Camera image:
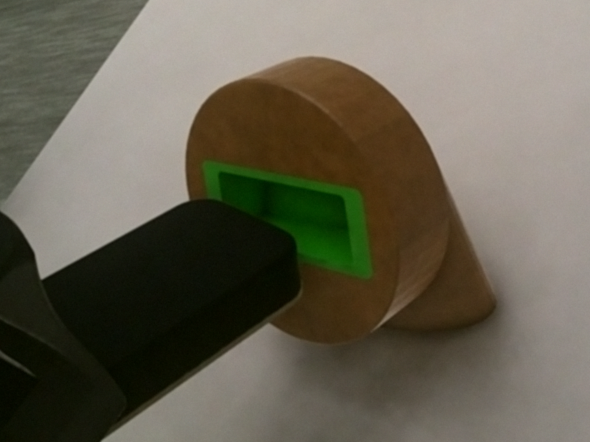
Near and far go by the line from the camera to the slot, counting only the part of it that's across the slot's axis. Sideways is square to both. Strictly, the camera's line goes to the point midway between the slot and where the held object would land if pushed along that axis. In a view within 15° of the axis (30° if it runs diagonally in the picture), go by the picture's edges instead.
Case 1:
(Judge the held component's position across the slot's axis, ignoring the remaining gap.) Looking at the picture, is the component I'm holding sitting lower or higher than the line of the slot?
lower
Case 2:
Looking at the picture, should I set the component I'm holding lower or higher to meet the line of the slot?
higher
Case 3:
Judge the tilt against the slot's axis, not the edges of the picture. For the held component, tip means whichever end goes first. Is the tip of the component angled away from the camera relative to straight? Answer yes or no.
no
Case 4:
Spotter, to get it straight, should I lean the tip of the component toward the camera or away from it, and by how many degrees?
Away from the camera, 6°
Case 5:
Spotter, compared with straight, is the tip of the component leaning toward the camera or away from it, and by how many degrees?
Toward the camera, 6°
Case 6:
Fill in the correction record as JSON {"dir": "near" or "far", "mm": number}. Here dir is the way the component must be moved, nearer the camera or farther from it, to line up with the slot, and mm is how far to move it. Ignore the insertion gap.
{"dir": "near", "mm": 4.9}
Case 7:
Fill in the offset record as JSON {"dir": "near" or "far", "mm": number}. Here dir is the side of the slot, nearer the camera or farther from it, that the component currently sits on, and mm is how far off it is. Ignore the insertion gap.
{"dir": "far", "mm": 4.9}
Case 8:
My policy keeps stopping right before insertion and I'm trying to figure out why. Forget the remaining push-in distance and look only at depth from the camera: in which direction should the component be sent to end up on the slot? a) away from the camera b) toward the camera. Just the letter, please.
b
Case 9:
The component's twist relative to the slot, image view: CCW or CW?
CW
